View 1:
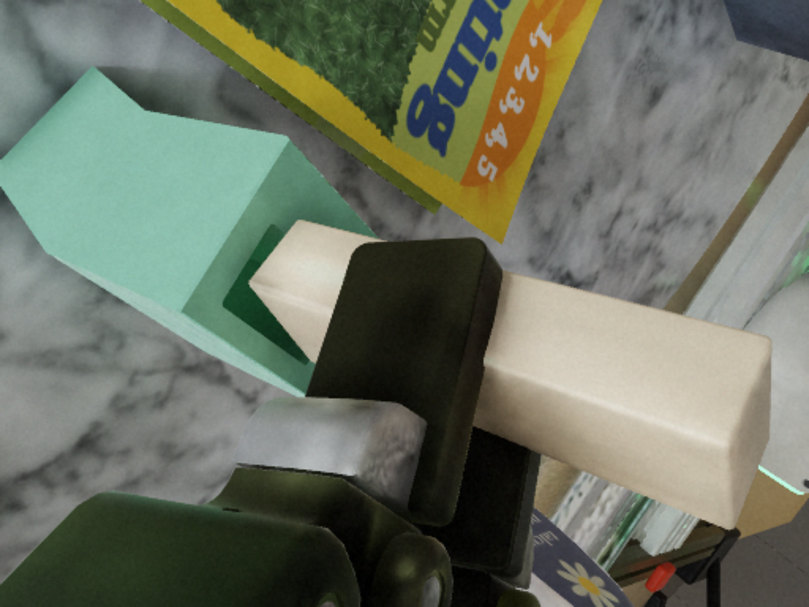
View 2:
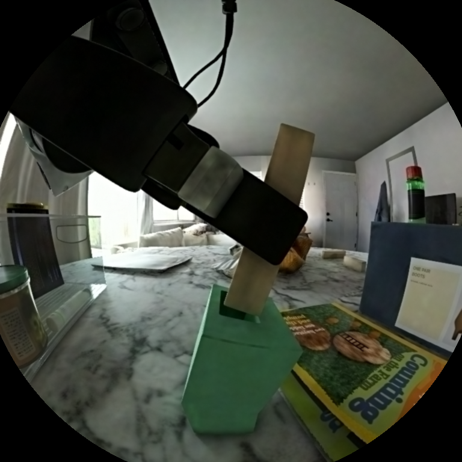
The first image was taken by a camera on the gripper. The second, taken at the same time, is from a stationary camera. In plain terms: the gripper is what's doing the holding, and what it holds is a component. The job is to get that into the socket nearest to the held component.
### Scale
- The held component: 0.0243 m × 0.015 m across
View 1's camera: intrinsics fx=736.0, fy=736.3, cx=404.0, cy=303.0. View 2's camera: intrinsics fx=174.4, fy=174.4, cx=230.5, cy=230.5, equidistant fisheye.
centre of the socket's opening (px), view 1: x=290, y=298
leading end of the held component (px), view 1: x=304, y=292
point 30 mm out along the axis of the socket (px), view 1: x=416, y=345
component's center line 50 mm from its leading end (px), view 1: x=552, y=374
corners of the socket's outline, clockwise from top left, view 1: x=271, y=221, x=348, y=293, x=306, y=366, x=220, y=304
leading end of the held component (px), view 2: x=243, y=300
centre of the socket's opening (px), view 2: x=238, y=305
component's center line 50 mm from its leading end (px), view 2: x=279, y=192
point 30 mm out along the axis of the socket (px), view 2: x=258, y=241
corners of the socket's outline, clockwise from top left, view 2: x=220, y=290, x=251, y=297, x=260, y=323, x=219, y=314
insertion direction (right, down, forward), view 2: [-0.28, 0.96, 0.03]
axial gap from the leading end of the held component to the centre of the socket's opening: 3 mm
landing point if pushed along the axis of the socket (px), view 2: x=241, y=305
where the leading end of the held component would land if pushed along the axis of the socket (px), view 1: x=293, y=289

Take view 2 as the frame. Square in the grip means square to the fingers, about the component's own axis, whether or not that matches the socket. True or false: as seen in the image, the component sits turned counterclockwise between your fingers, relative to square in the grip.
False

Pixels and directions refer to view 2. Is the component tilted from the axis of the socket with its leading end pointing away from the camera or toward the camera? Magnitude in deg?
away, 1°

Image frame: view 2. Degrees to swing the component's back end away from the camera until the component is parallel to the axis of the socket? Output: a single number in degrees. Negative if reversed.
+1

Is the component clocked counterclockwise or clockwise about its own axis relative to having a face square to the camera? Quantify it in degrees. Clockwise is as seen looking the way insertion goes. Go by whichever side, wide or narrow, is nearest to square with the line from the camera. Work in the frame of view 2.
counterclockwise, 4°

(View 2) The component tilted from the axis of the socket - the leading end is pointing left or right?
left

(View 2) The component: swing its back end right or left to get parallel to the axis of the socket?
left

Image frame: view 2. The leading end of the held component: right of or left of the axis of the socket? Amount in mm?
right, 2 mm

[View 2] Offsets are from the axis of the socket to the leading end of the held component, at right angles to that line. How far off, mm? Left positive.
-2 mm

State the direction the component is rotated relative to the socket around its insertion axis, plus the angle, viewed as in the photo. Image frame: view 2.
clockwise, 10°
